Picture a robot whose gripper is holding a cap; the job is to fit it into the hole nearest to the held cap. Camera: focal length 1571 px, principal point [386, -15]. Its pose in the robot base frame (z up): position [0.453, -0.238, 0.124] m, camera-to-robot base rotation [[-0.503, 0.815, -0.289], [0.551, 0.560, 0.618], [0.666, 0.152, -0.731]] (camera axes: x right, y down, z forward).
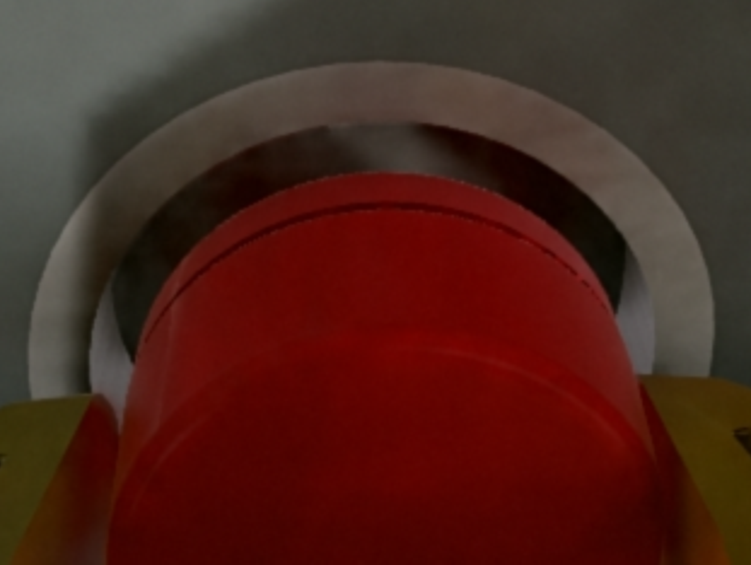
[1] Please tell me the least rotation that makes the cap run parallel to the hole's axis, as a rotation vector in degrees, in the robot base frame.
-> [0, 0, 0]
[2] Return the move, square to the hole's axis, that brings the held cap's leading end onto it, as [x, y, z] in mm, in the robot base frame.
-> [0.1, 0.0, -0.1]
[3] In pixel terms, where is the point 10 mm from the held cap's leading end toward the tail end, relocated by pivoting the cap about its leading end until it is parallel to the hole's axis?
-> [387, 497]
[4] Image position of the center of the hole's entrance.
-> [377, 375]
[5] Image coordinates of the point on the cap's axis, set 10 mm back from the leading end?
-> [387, 495]
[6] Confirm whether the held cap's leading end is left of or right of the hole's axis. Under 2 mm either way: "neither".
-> neither
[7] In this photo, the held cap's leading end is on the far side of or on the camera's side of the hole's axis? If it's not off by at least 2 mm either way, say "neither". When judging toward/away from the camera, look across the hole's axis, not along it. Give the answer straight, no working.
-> neither
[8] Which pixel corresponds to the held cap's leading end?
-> [380, 385]
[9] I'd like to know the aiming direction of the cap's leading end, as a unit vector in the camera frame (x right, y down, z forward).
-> [-0.04, -0.36, 0.93]
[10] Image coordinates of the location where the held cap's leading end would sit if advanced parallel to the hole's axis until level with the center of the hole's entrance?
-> [380, 374]
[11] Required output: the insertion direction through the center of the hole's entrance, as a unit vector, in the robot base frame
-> [-0.55, 0.34, -0.76]
